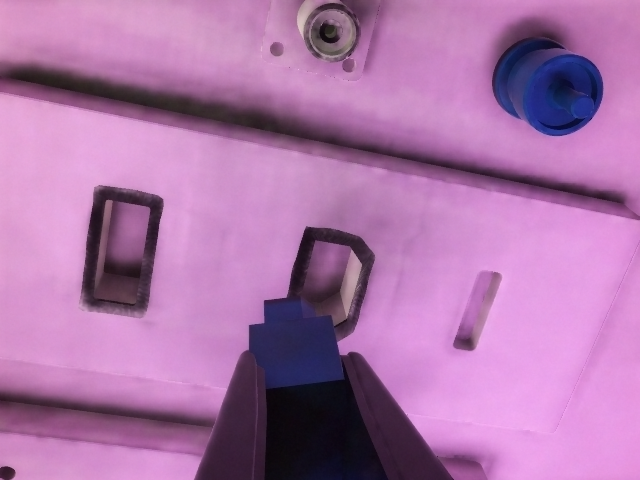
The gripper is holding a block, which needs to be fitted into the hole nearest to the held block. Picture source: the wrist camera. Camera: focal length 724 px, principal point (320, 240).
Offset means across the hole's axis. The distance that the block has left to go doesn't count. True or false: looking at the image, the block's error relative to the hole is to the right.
False
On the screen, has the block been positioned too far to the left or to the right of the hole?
It has been positioned too far to the left.
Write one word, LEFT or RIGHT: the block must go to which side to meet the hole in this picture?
RIGHT
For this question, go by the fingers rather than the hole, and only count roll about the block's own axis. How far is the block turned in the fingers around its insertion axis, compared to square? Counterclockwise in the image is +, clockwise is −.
9.0°
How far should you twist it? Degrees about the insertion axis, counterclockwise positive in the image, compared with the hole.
-18.4
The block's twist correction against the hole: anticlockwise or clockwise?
The twist correction is clockwise.
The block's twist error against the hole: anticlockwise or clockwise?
The twist error is anticlockwise.
